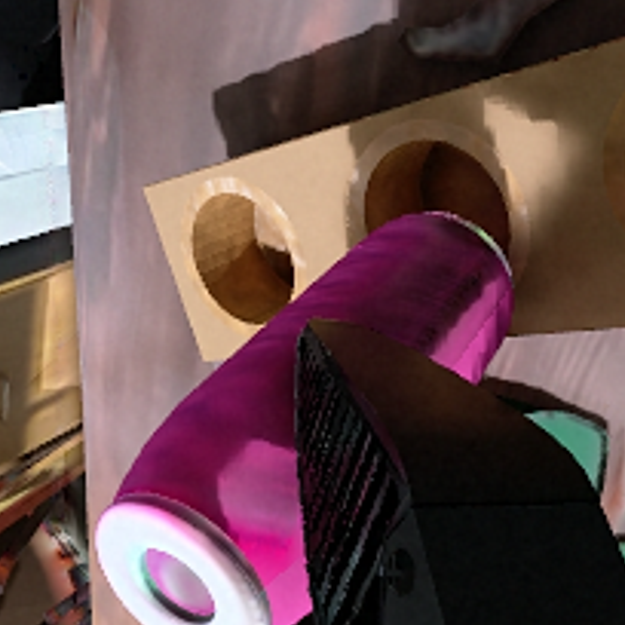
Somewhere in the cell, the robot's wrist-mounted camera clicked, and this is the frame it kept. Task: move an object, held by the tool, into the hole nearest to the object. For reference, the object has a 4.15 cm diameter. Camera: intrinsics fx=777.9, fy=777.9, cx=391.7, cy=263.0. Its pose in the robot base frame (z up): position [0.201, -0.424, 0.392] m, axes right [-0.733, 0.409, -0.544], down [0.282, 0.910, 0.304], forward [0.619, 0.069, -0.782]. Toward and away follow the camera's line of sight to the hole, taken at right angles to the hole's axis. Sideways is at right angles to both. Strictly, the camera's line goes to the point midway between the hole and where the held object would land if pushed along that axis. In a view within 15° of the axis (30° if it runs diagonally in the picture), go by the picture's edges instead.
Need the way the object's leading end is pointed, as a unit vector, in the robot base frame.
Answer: [0.06, -0.15, -0.99]
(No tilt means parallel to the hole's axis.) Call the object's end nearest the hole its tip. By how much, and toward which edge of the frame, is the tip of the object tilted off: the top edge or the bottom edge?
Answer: 9° toward the top edge
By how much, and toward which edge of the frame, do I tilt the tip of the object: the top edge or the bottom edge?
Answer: 9° toward the bottom edge
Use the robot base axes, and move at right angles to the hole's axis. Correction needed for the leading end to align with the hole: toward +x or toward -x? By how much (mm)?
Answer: +x, 2 mm
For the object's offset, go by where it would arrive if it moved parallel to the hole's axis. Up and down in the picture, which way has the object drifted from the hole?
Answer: Down
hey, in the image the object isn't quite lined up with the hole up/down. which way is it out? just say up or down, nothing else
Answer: down
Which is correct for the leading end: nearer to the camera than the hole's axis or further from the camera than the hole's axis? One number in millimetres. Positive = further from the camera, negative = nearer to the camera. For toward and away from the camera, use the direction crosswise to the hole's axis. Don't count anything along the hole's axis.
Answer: 0
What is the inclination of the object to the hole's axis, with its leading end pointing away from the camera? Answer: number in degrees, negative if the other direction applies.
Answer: 3
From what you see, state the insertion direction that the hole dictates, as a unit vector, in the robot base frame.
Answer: [0.00, 0.00, -1.00]
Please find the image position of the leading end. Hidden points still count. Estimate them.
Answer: (444, 279)
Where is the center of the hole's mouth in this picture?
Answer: (433, 223)
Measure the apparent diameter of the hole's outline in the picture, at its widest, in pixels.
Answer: 169 px
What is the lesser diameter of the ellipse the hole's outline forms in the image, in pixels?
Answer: 140 px
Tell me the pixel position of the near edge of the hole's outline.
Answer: (496, 184)
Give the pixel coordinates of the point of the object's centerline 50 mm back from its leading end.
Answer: (350, 386)
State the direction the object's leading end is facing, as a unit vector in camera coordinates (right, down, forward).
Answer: [0.43, -0.42, 0.80]
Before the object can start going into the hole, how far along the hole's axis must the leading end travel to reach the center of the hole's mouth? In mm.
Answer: 9 mm
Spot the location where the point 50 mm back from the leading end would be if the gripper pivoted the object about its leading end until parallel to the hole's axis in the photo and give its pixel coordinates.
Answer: (322, 358)
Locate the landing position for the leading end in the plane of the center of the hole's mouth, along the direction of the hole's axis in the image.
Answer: (460, 268)
